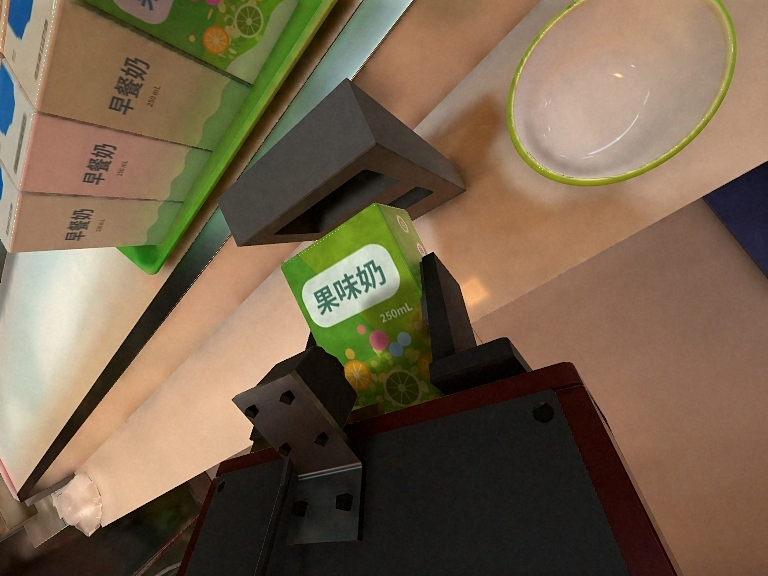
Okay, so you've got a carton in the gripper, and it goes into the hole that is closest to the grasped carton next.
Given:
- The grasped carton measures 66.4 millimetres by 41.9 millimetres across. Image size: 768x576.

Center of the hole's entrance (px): [337, 207]
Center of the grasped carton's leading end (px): [343, 236]
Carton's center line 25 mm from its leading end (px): [363, 276]
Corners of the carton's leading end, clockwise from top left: [278, 265], [374, 200], [405, 208], [323, 259]
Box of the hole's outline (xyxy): [271, 168, 401, 235]
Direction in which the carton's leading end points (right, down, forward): [-0.44, -0.90, 0.03]
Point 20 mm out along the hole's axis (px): [352, 239]
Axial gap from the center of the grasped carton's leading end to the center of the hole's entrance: 17.3 mm
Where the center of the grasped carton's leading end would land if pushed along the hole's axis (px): [330, 207]
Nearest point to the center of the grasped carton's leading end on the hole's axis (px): [350, 235]
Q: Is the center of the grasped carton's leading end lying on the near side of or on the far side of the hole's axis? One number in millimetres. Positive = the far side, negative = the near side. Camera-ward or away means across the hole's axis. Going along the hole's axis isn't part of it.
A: -4.5
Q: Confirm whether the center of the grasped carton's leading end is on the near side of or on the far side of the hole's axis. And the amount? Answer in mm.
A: 4.5 mm to the near side
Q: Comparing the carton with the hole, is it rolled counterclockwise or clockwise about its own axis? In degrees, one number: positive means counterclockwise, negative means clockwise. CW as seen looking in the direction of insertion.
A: -3
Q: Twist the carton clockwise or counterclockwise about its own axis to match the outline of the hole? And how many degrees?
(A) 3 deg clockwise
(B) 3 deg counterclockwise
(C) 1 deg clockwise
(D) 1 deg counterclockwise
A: B
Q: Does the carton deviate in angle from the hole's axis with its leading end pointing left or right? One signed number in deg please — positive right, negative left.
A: -2
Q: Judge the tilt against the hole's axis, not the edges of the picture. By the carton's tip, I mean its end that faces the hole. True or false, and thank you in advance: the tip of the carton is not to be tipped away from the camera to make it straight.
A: True
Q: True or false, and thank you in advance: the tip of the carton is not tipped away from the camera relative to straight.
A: False
